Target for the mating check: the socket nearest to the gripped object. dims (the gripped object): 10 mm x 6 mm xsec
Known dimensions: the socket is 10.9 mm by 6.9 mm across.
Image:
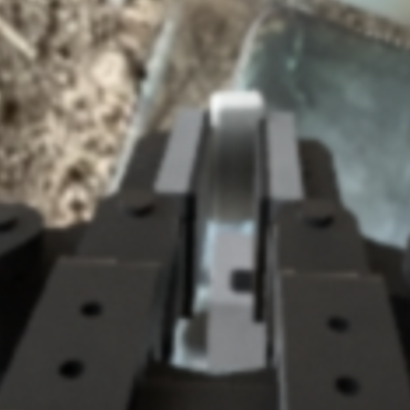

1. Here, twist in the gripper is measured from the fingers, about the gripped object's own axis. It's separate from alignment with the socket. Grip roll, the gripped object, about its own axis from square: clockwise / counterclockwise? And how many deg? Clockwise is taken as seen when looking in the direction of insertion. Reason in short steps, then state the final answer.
Across its leading end, its midline runs from (208, 218) to (257, 214)
Square in the fingers, that would run from (208, 215) to (258, 218)
So it's rolled about 13° counterclockwise
Final answer: Counterclockwise, 13°

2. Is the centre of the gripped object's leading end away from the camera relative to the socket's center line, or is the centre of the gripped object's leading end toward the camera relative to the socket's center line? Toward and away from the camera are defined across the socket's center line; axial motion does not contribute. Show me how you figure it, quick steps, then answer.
Leading end at (233, 216), socket at (255, 281)
Gap along the axis ≈ 25.7 mm
Pushed straight in, it lands at (228, 313)
Its miss has a component of 33.6 px toward the camera
Scale that way ≈ 3.37 px/mm
Offset = 33.6 / 3.37 = 10.0 mm
Final answer: Toward

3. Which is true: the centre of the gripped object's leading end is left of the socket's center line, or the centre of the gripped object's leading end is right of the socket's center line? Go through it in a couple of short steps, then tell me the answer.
Leading end at (233, 216), socket at (255, 281)
Gap along the axis ≈ 25.7 mm
Pushed straight in, it lands at (228, 313)
Its miss has a component of 25.3 px left
Scale that way ≈ 4.54 px/mm
Offset = 25.3 / 4.54 = 5.6 mm
Final answer: Left
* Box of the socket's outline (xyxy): [231, 269, 280, 294]
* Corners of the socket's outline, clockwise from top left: (232, 269), (279, 272), (280, 294), (231, 291)
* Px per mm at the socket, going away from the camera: 3.2
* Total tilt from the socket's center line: 0°
